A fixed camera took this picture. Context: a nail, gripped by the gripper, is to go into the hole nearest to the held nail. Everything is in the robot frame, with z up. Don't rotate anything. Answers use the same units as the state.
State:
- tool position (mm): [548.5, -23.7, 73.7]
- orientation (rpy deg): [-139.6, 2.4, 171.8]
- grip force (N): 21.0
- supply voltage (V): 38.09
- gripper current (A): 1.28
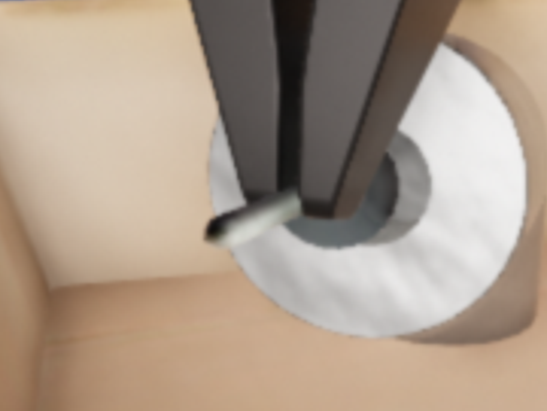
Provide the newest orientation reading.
[-139.6, 2.4, 171.8]
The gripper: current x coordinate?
548.5 mm
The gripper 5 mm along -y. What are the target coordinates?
[548.5, -28.7, 73.7]
